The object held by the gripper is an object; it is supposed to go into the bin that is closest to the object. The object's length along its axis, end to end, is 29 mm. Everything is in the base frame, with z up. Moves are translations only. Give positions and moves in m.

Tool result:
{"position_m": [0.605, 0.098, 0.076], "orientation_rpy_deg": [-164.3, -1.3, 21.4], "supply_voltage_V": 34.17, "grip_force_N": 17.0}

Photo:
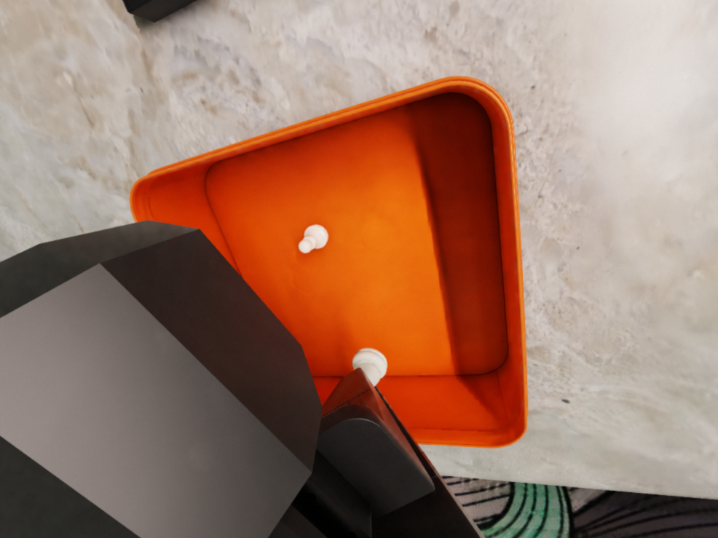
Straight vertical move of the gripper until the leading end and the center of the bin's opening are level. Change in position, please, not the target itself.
[0.000, 0.000, -0.001]
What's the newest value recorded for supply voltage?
34.17 V
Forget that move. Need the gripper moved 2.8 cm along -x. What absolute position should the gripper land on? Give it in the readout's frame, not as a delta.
[0.577, 0.098, 0.076]
